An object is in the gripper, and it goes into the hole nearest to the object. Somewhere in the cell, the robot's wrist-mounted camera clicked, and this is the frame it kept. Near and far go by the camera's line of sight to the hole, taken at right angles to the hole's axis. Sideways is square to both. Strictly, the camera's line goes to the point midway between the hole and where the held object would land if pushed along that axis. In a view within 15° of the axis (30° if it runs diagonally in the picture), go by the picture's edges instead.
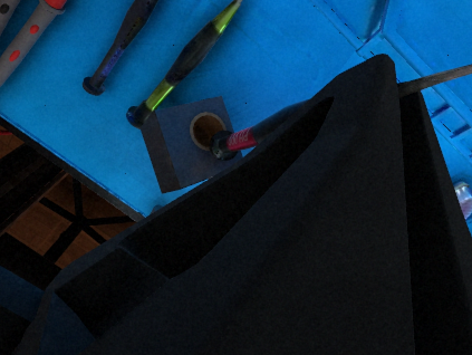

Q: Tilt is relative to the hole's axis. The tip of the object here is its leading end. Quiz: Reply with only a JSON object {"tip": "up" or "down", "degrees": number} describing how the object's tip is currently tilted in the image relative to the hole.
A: {"tip": "up", "degrees": 3}

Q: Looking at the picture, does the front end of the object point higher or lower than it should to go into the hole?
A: higher

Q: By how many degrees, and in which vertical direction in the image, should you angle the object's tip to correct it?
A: 3° down

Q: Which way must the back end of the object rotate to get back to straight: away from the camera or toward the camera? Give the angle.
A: Away from the camera, 5°

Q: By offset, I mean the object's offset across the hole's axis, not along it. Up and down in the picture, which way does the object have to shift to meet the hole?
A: Up

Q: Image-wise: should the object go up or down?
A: Up

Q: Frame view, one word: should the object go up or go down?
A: up
